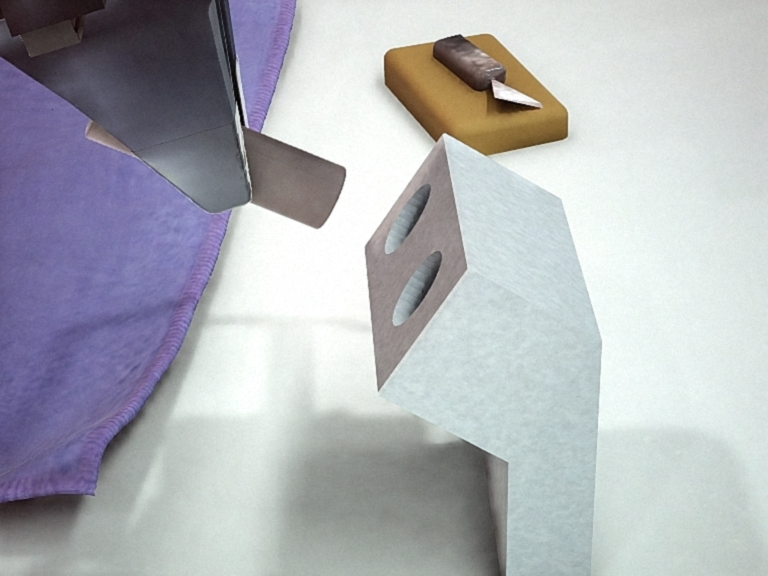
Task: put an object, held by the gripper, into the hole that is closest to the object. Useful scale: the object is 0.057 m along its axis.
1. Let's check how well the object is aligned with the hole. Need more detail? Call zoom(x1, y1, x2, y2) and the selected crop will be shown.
zoom(200, 130, 480, 410)
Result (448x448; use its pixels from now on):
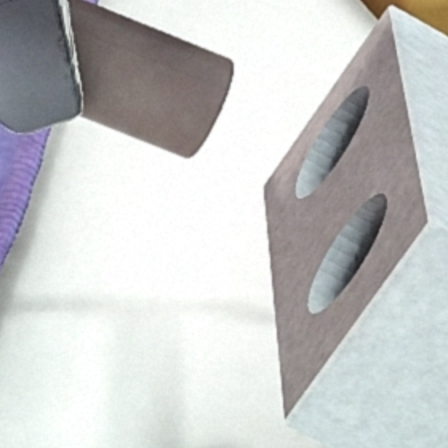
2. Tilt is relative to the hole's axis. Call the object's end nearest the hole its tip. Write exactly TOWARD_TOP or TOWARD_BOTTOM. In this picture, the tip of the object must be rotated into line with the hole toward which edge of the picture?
TOWARD_BOTTOM
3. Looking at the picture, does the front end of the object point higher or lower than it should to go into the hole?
higher
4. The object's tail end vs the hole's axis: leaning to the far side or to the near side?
far side
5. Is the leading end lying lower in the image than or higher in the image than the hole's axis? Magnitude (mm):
lower, 4.3 mm
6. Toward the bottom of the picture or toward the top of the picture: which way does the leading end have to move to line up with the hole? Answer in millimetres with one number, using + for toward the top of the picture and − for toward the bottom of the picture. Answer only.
+4.3
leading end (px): (212, 110)
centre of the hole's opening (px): (332, 142)
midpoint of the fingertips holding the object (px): (38, 86)
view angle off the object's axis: 78°
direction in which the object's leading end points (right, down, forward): [0.90, 0.35, 0.25]
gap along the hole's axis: 18.2 mm
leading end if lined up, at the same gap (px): (225, 83)
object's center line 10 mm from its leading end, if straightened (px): (152, 77)
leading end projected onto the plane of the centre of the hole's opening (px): (319, 168)
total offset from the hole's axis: 4.3 mm
